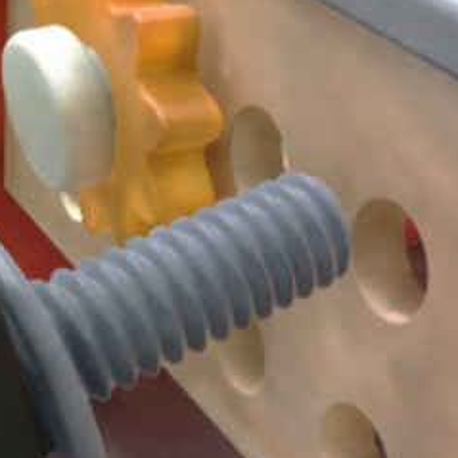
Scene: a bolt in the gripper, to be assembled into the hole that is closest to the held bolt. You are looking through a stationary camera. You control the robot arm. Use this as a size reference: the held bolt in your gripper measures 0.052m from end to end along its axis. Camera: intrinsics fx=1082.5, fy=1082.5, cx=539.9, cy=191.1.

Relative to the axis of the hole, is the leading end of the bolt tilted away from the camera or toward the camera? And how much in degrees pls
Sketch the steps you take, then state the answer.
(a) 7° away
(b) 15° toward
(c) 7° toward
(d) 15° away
If it were straight, the bolt would be seen about 58° from end-on
It's seen about 65° from end-on
Its tail end leans 65 - 58 = 7° away from the camera, so its leading end points toward the camera
So: c
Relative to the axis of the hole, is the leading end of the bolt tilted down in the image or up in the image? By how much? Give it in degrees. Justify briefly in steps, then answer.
Leading end at (326, 220)
30 mm back along its center line: (109, 321)
If it were straight, that would be at (100, 262)
The difference has a component of 60.1 px down in the image
At about 8.77 px/mm, that's 60.1 / 8.77 = 6.9 mm
Its tail end leans asin(6.9 / 30) = 13° that way, so its leading end points up in the image
So: up, 13°
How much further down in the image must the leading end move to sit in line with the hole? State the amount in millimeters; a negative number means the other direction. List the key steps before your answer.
Leading end at (326, 220), hole at (387, 260)
Gap along the axis ≈ 8.4 mm
Pushed straight in, it lands at (378, 211)
Its miss has a component of 50.2 px up in the image
Scale that way ≈ 7.3 px/mm
Offset = 50.2 / 7.3 = 6.9 mm
So: 6.9
